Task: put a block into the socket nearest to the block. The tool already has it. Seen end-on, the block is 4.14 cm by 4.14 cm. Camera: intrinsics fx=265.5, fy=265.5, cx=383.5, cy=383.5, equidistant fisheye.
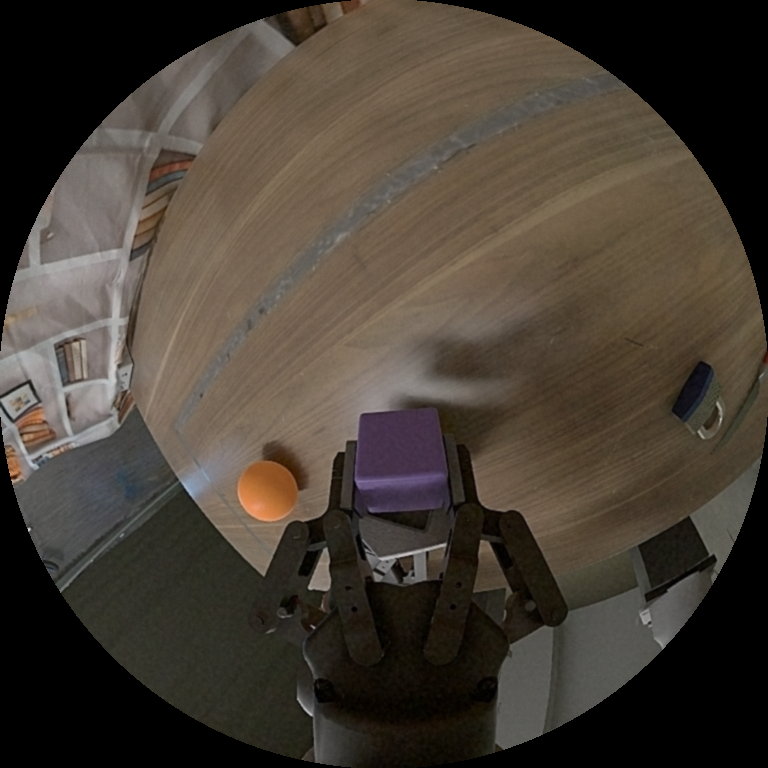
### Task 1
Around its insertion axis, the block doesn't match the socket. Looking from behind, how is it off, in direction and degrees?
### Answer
Counter-clockwise by 20°
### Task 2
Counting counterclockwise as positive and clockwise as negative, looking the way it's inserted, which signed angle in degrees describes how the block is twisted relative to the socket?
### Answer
20°
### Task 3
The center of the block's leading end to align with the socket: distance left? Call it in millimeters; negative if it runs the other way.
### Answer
2
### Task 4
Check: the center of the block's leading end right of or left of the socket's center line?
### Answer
right
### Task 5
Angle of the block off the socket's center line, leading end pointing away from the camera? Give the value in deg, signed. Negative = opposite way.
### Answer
-7
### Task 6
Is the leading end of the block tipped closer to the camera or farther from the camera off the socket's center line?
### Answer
closer
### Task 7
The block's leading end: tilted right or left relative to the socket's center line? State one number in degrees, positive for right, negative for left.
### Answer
2
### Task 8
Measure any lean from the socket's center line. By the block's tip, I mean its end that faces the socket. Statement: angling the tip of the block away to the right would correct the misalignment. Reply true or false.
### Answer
false
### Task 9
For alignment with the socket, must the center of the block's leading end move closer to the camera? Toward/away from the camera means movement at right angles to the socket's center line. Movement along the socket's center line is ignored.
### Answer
yes
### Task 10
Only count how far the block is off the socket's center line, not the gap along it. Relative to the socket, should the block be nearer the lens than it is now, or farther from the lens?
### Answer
Nearer
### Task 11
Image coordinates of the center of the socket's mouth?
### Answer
(402, 491)
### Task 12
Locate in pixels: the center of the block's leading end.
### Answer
(404, 480)
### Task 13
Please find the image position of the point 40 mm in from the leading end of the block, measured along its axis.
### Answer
(399, 441)
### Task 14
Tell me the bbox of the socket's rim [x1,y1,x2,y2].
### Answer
[359, 454, 442, 531]
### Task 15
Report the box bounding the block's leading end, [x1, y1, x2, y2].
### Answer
[369, 449, 442, 513]
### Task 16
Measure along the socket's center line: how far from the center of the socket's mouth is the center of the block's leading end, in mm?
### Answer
13 mm
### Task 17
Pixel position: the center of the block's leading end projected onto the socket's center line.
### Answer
(401, 484)
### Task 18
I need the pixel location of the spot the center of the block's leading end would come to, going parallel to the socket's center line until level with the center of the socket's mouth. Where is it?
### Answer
(404, 487)
